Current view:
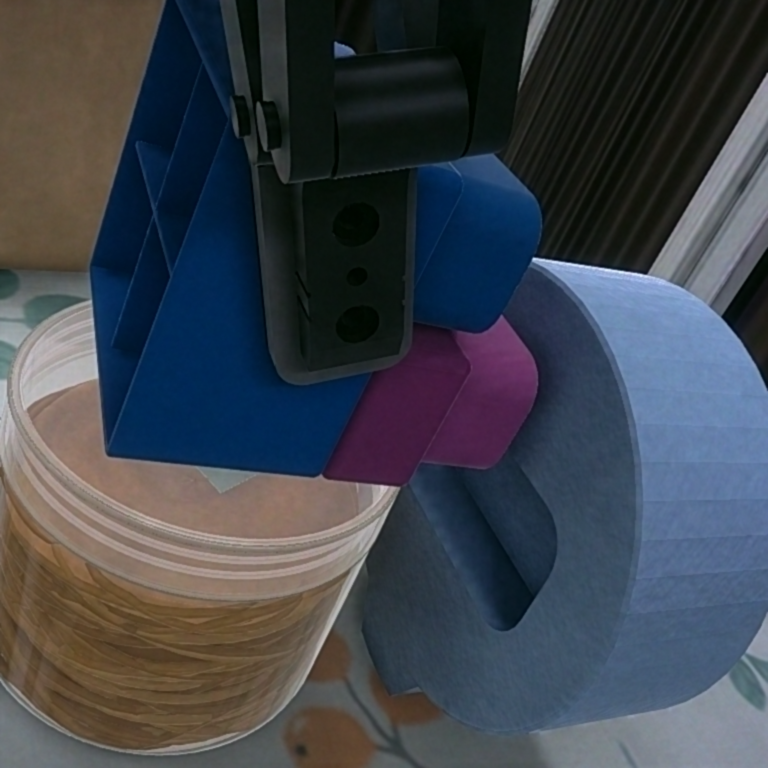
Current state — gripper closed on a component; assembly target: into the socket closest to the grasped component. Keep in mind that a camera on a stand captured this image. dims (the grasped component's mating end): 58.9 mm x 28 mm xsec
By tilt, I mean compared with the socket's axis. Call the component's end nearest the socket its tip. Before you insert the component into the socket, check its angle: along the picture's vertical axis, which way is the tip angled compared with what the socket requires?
Down
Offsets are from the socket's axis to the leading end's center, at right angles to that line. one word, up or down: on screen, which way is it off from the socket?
up
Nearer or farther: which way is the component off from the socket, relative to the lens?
Nearer
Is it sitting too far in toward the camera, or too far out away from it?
Too far in toward the camera
